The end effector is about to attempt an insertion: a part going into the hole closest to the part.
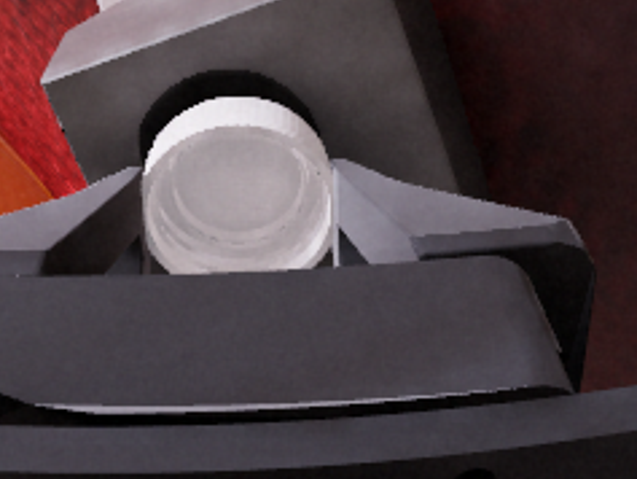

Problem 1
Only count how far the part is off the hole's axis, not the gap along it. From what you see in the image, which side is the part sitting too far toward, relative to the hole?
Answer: The right
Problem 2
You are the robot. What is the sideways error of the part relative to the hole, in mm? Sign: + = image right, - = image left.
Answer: +2 mm
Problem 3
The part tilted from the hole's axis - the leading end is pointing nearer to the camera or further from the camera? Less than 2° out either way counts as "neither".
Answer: nearer
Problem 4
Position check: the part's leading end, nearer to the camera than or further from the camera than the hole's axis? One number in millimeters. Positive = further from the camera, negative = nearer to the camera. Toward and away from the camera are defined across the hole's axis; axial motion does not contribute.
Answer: 2
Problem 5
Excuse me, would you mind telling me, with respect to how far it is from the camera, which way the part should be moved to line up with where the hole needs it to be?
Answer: Nearer the camera
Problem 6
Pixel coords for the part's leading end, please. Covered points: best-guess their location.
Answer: (237, 174)
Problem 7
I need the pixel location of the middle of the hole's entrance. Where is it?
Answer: (228, 158)
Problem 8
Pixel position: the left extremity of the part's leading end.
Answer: (147, 175)
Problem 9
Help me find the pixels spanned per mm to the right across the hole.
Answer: 5.4
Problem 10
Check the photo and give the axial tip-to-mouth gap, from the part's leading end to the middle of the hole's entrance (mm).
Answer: 3
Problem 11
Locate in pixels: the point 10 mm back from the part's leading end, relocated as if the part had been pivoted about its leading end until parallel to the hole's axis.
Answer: (238, 197)
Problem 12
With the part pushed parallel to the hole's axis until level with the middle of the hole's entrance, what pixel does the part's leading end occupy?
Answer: (237, 168)
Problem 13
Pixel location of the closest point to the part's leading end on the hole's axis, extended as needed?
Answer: (228, 164)
